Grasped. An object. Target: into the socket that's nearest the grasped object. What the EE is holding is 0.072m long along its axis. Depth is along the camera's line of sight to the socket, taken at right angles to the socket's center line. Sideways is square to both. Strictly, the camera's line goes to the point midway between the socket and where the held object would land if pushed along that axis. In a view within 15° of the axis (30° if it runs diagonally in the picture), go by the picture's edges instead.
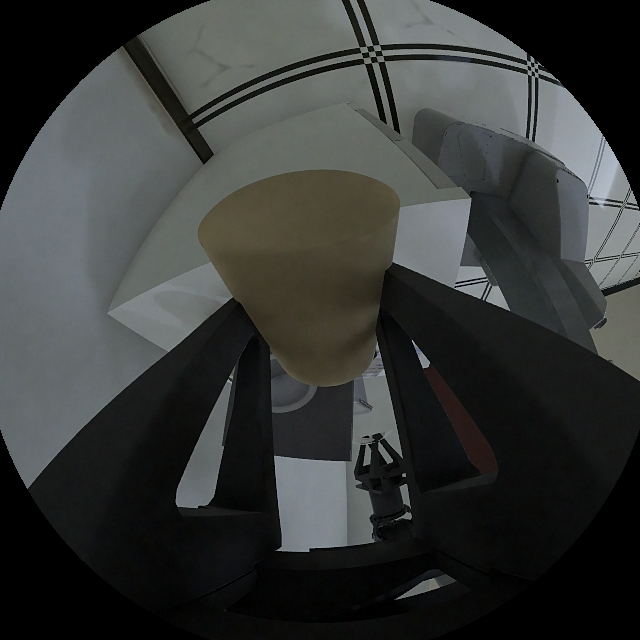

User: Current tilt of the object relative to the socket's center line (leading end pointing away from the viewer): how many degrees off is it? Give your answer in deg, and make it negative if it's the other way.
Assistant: -2
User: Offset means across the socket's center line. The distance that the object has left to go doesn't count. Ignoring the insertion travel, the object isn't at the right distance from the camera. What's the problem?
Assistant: It's too close to the camera.
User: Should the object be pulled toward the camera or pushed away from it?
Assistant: pushed
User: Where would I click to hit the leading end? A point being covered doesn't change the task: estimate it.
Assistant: (326, 350)
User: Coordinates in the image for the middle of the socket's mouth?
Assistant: (278, 381)
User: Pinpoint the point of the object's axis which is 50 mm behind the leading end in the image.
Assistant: (309, 269)
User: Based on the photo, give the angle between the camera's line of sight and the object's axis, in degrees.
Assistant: 25°
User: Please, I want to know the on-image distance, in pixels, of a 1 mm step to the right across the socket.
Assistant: 1.4
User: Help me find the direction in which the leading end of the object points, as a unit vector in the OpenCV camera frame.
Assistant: [0.11, 0.53, 0.84]
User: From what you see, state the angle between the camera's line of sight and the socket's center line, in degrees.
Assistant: 22°
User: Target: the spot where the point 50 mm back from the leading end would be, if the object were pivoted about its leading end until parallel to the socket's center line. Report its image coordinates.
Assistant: (313, 273)
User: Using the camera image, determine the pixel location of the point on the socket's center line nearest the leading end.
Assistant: (248, 347)
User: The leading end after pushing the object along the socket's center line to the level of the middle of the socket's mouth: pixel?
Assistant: (331, 384)
